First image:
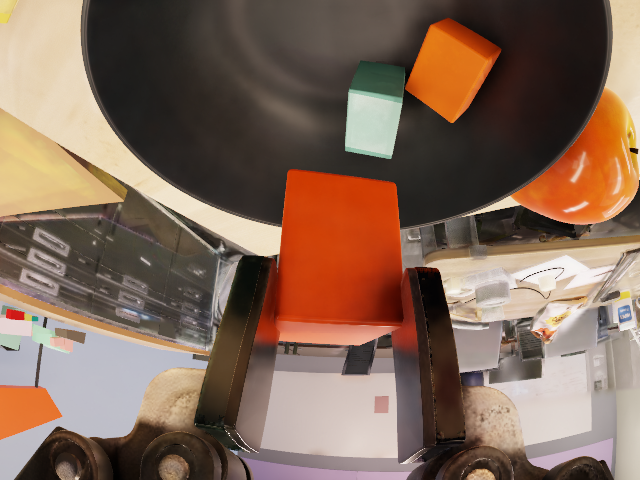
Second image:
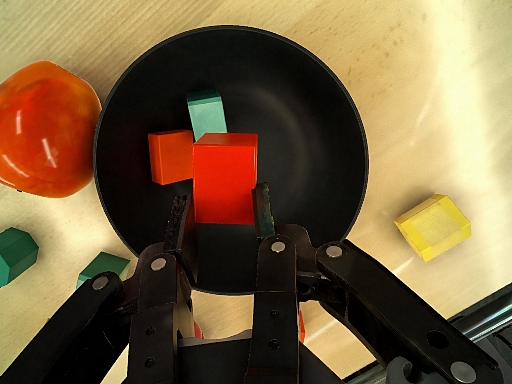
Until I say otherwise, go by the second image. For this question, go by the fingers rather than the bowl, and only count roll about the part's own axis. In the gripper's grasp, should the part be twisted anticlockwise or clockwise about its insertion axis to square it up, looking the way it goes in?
Anticlockwise
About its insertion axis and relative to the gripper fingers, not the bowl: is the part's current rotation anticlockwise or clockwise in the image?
clockwise
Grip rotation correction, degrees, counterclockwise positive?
+10°
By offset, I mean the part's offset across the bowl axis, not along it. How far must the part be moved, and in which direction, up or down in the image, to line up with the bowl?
12 mm down
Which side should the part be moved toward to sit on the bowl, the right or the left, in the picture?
left
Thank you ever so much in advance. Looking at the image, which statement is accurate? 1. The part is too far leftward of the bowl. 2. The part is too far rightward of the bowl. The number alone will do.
2
